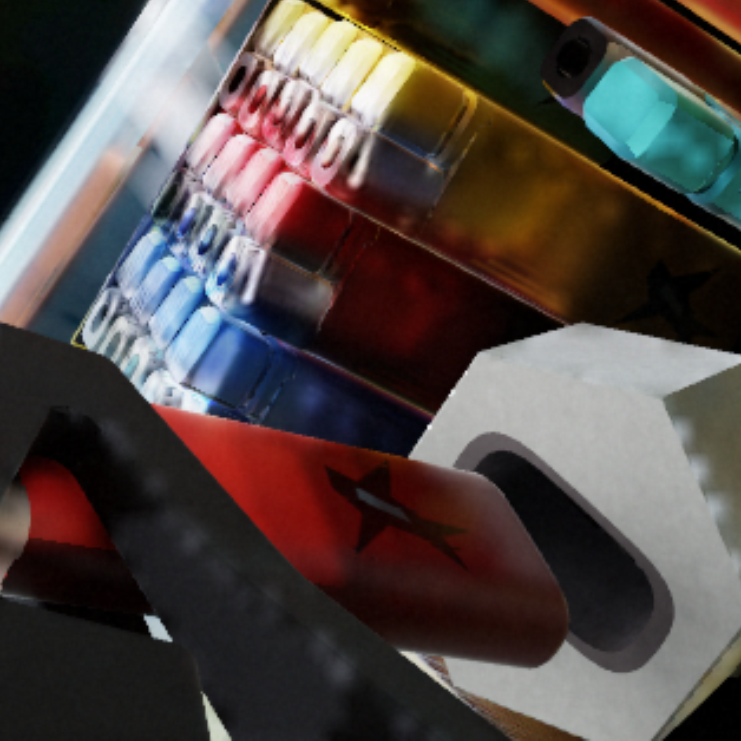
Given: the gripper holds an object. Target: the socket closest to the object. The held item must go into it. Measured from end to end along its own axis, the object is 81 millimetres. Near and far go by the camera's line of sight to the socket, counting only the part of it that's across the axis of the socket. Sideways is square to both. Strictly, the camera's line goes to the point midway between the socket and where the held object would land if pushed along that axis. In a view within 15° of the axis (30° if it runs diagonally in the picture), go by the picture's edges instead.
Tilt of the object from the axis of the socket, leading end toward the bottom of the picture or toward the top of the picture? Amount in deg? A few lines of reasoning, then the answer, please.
Leading end at (513, 568)
50 mm back along its center line: (127, 498)
If it were straight, that would be at (246, 720)
The difference has a component of 259.9 px toward the top of the picture
At about 11.74 px/mm, that's 259.9 / 11.74 = 22.1 mm
Its tail end leans asin(22.1 / 50) = 26° that way, so its leading end points toward the bottom of the picture
Answer: down, 26°

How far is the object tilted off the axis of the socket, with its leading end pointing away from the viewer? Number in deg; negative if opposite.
-10

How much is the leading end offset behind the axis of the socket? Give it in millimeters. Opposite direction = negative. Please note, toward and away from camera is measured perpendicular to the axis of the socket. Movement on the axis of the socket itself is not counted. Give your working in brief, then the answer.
Leading end at (513, 568), socket at (553, 548)
Gap along the axis ≈ 15.3 mm
Pushed straight in, it lands at (571, 536)
Its miss has a component of 21.5 px toward the viewer
Scale that way ≈ 7.16 px/mm
Offset = 21.5 / 7.16 = 3.0 mm
Answer: -3.0
